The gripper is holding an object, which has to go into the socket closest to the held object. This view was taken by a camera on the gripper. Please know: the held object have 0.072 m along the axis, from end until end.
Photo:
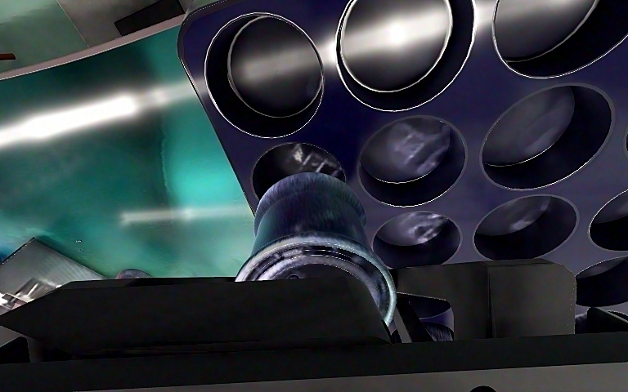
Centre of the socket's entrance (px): (298, 185)
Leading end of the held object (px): (310, 221)
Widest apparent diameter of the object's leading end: 107 px
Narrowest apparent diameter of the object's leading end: 91 px
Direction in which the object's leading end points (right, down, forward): [-0.03, -0.45, 0.89]
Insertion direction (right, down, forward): [0.09, -0.58, 0.81]
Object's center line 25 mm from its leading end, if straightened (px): (305, 248)
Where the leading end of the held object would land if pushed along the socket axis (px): (315, 186)
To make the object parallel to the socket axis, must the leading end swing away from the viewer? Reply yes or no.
No
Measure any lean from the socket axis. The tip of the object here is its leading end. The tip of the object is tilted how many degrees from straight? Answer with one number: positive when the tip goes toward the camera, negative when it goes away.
-10°
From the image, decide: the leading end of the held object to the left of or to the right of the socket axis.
Right
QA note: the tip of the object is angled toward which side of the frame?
Left
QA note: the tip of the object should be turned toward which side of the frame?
Right
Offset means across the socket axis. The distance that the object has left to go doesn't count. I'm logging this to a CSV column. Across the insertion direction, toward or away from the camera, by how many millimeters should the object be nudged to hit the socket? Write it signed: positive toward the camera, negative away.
-3
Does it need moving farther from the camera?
Yes.
